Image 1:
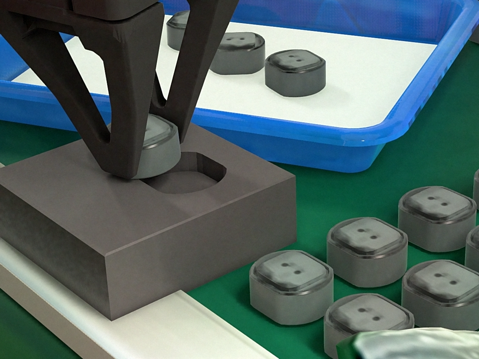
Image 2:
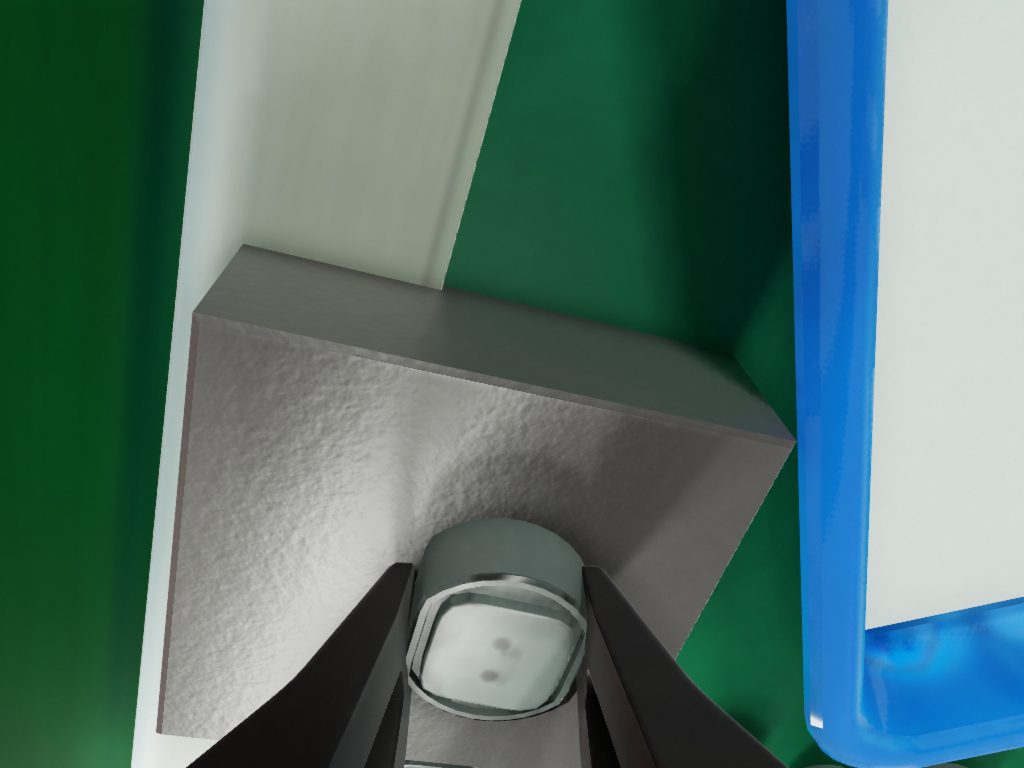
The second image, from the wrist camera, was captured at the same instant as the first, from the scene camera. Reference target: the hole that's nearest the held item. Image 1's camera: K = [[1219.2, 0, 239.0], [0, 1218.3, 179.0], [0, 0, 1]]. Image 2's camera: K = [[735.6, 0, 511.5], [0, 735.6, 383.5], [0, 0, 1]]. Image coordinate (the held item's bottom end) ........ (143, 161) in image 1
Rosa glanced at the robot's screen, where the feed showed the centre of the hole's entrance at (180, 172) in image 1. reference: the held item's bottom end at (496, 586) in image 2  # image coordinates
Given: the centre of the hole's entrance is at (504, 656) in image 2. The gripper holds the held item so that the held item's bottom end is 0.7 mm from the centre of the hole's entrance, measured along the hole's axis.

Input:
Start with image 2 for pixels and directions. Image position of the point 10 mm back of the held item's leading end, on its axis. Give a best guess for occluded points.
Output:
(495, 638)

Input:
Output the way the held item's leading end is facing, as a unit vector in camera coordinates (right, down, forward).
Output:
[-0.01, -0.48, 0.88]

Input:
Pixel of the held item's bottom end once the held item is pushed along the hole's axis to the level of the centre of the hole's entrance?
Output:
(496, 582)

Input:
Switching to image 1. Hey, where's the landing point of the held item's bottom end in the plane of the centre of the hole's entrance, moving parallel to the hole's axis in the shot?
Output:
(143, 162)

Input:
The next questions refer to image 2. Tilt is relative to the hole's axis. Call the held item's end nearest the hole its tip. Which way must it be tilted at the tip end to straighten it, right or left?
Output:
left

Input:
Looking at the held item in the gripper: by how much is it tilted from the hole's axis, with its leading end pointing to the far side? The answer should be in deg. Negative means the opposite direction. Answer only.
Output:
1.1

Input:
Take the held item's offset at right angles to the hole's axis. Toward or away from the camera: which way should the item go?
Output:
Away from the camera

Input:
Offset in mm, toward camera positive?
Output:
16.3 mm
